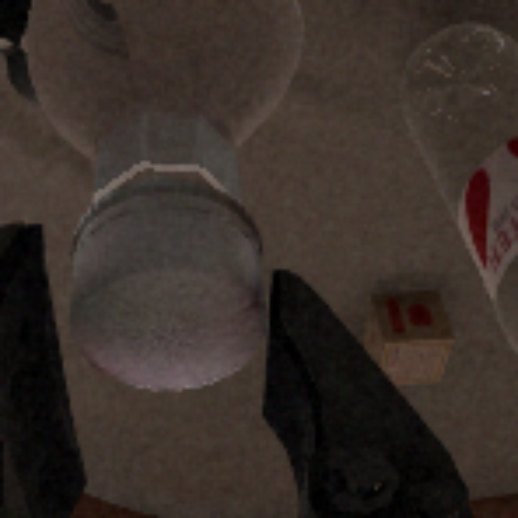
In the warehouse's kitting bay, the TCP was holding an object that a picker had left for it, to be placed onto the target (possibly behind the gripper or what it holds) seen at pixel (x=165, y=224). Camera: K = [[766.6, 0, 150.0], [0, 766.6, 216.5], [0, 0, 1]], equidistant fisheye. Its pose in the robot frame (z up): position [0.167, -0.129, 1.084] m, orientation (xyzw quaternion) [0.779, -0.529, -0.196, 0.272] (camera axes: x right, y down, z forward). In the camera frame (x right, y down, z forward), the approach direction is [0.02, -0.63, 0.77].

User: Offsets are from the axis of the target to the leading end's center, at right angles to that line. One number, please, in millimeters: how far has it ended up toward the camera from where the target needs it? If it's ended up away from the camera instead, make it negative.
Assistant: -4.9 mm
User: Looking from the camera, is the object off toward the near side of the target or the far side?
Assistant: Far side
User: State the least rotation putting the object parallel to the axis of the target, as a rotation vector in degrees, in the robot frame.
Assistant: [-1, 2, 0]
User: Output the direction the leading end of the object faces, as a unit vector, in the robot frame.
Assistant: [0.03, 0.02, -1.00]
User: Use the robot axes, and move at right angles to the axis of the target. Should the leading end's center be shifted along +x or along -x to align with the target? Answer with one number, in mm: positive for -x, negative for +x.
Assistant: -4.4
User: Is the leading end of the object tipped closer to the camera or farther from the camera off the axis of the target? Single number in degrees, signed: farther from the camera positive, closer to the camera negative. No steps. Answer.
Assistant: -2
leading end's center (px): [167, 253]
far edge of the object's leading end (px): [166, 316]
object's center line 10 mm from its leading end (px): [167, 294]
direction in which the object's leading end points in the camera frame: [0.01, -0.66, 0.75]
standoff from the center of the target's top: 2.1 mm
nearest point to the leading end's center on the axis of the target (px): [165, 231]
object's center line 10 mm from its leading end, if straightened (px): [167, 293]
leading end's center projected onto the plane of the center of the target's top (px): [167, 245]
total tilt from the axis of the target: 2°
